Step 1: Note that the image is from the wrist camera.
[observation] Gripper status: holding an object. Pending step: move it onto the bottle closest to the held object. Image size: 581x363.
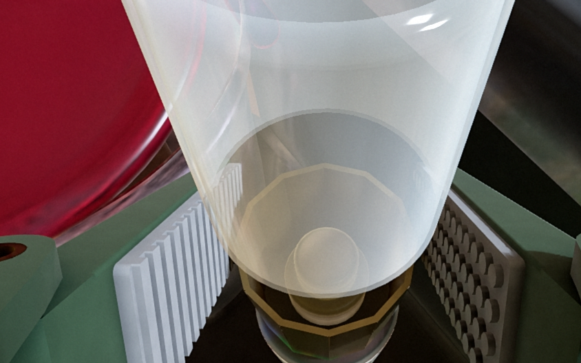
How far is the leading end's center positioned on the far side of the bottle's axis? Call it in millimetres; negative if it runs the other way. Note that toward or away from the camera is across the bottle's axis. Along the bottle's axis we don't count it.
7.3
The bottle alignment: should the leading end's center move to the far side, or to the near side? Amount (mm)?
Near side, 7.3 mm
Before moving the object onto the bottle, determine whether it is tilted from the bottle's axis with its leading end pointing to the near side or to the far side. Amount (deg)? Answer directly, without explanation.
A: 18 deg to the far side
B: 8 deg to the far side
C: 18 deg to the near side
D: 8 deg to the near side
D
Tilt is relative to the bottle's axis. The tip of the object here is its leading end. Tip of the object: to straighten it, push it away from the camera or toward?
Away
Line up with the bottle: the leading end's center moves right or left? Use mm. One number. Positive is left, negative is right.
-0.1
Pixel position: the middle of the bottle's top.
[326, 243]
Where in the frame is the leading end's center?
[325, 192]
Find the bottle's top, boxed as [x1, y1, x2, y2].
[235, 164, 416, 334]
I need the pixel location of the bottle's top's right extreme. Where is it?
[417, 242]
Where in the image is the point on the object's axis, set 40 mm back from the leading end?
[321, 20]
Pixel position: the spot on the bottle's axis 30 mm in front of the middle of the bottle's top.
[325, 179]
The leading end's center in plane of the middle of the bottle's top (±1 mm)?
No
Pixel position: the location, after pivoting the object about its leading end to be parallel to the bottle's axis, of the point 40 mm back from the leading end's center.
[324, 51]
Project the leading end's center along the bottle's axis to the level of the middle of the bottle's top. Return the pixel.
[325, 213]
